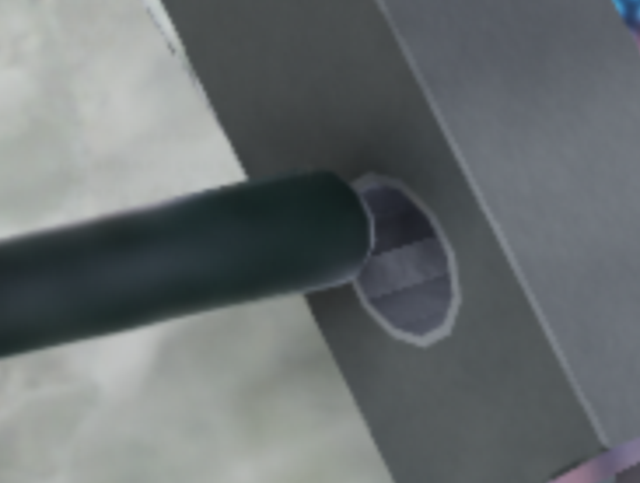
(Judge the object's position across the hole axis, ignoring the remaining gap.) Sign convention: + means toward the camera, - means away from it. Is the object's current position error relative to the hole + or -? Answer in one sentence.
The error is -.
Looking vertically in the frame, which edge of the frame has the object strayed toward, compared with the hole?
The top edge
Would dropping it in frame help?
Yes
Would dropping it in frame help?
Yes
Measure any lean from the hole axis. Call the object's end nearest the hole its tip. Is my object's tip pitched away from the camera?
Yes.
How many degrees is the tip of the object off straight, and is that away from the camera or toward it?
7°, away from the camera
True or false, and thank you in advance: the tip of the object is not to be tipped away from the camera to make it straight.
True
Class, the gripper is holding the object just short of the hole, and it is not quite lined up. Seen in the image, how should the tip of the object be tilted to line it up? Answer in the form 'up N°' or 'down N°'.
up 4°
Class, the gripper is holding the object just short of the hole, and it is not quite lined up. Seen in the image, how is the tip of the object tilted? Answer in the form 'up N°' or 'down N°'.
down 4°
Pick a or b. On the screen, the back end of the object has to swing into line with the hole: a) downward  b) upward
a
